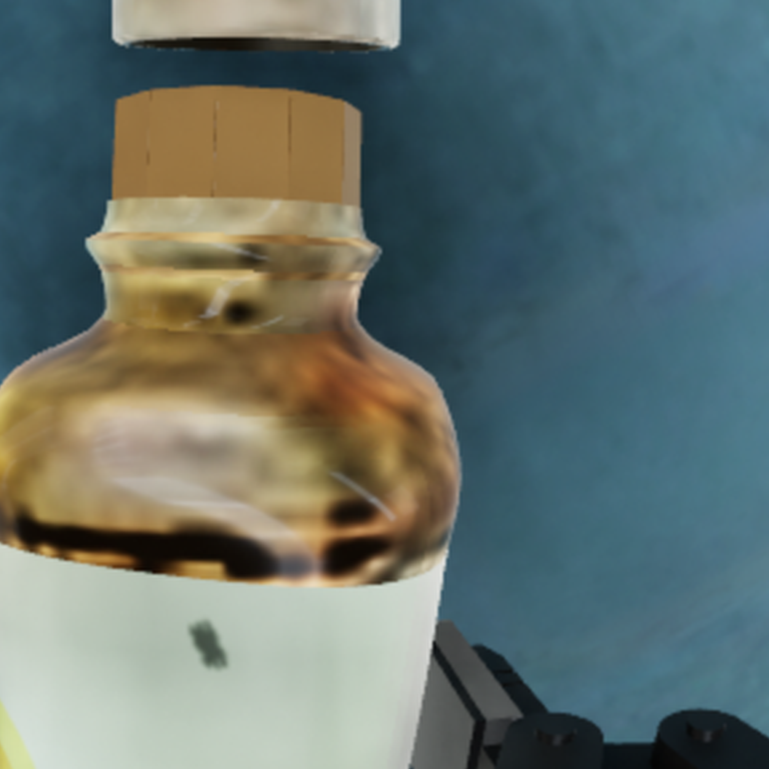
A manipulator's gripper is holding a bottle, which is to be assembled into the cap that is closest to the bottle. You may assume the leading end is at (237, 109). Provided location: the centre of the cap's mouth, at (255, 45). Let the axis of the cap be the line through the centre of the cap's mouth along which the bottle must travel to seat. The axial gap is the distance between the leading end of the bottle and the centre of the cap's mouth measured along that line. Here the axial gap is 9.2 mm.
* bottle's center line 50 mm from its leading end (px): (225, 460)
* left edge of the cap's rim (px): (127, 44)
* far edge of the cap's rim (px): (254, 50)
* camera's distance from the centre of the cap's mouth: 11.2 cm
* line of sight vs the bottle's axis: 80°
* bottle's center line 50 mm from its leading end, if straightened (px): (229, 436)
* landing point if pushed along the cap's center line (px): (237, 44)

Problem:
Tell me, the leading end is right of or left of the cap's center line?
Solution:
left

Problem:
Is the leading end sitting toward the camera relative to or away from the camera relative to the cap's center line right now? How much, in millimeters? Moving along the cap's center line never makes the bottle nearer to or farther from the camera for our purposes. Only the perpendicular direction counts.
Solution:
Can't tell exactly from this view: somewhere between 12.0 mm toward and 18.0 mm away. I'd look again from closer, or from another side.

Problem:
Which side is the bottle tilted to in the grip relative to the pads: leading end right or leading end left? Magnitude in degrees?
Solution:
0°

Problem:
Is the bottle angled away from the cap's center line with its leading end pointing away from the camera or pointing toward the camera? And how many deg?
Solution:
away, 12°
